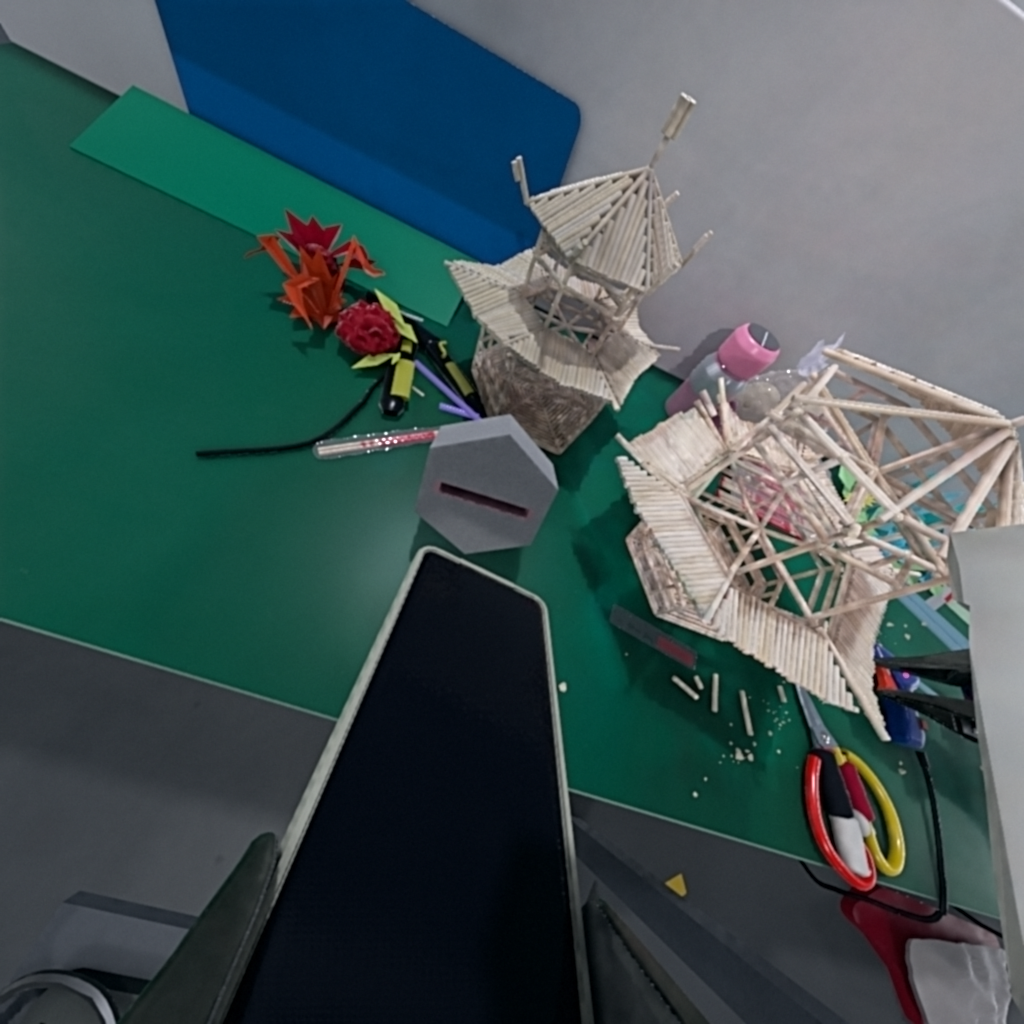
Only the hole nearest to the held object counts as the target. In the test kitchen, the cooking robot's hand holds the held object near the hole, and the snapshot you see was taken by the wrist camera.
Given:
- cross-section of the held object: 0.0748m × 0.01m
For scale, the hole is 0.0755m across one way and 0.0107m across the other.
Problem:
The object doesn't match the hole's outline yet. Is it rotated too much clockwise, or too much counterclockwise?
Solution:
It's rotated too much clockwise.
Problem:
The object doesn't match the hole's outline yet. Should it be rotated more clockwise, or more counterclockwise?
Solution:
It should be rotated more counterclockwise.
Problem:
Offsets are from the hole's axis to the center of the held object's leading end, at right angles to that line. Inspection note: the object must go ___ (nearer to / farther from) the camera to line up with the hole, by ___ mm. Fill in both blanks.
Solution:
Farther from, 16.1 mm
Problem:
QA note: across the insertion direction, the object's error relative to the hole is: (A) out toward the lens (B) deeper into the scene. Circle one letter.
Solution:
A
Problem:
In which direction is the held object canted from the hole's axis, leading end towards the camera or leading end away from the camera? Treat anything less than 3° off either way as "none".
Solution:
away
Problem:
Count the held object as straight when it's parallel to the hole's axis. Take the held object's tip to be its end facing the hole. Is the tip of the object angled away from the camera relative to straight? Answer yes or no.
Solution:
yes
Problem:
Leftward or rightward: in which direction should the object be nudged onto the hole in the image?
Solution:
Leftward
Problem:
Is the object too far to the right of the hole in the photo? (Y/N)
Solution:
Y
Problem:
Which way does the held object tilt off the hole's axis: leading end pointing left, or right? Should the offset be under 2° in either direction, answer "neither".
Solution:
neither
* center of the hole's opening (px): [484, 501]
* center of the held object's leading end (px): [484, 577]
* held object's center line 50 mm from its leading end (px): [473, 654]
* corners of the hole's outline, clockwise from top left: [440, 481], [530, 509], [525, 519], [437, 492]
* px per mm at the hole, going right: 1.2
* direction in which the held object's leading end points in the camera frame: [0.01, -0.46, 0.89]
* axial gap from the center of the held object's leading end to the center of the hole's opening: 102.9 mm
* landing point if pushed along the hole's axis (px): [493, 484]
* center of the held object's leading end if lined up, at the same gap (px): [472, 597]
